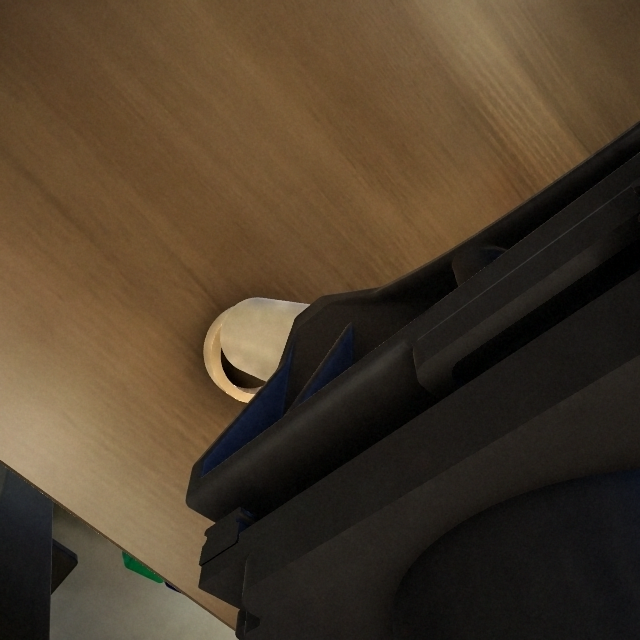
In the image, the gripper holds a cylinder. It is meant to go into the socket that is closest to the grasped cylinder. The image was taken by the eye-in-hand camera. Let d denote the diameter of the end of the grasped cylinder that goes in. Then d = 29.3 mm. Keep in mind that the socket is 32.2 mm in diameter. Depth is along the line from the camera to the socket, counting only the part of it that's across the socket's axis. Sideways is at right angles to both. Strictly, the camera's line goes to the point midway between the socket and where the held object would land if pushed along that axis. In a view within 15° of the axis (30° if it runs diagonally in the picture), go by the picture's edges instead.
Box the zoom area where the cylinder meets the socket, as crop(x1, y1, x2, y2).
crop(160, 220, 360, 420)
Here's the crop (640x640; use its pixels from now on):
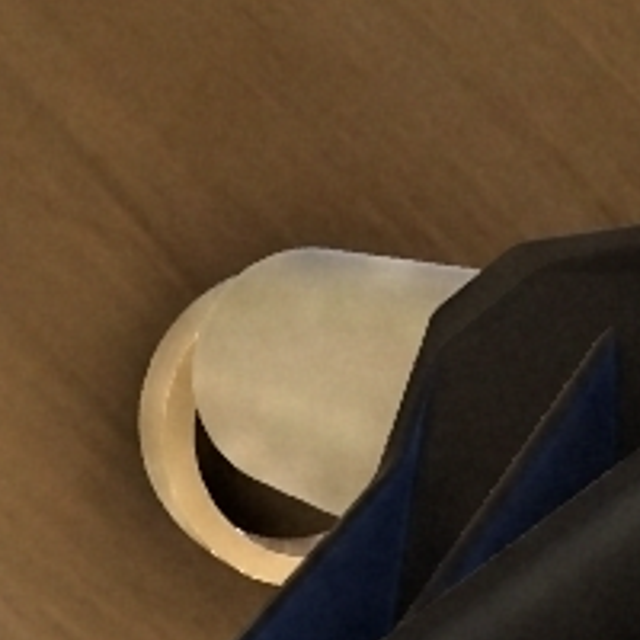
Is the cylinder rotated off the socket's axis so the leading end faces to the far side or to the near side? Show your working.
If it were straight, the cylinder would be seen about 17° from end-on
It's seen about 22° from end-on
Its tail end leans 22 - 17 = 5° to the far side, so its leading end points to the near side
Answer: near side
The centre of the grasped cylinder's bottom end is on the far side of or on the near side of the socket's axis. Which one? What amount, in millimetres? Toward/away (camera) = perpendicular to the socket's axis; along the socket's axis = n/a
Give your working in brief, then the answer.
Leading end at (307, 368), socket at (323, 429)
Gap along the axis ≈ 6.6 mm
Pushed straight in, it lands at (292, 363)
Its miss has a component of 53.1 px to the near side
Scale that way ≈ 7.7 px/mm
Offset = 53.1 / 7.7 = 6.9 mm
Answer: 6.9 mm to the near side
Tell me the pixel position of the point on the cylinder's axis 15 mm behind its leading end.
(353, 382)
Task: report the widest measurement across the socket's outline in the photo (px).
261
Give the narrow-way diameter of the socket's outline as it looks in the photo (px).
247
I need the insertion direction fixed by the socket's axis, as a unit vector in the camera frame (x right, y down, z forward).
[-0.37, -0.07, 0.93]
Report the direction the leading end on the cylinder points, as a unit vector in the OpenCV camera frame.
[-0.44, -0.09, 0.89]
